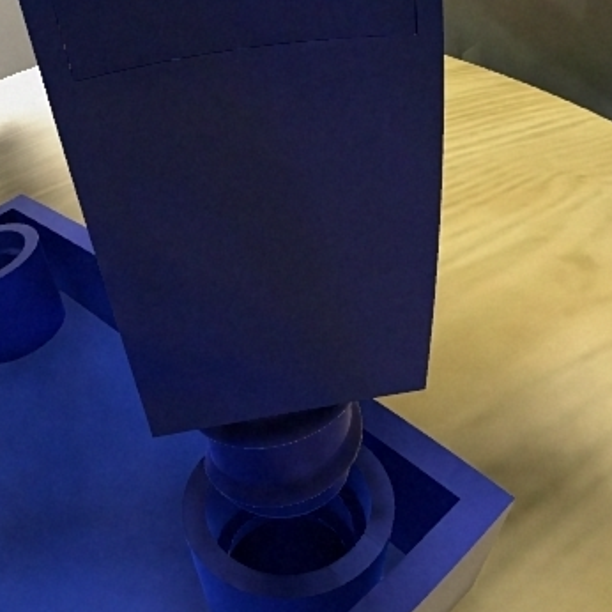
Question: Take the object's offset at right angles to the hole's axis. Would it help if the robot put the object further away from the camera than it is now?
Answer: No

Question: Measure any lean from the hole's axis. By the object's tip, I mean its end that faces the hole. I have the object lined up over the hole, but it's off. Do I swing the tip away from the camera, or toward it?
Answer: Away from the camera.

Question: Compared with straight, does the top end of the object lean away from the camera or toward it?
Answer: away

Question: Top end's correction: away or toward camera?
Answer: toward
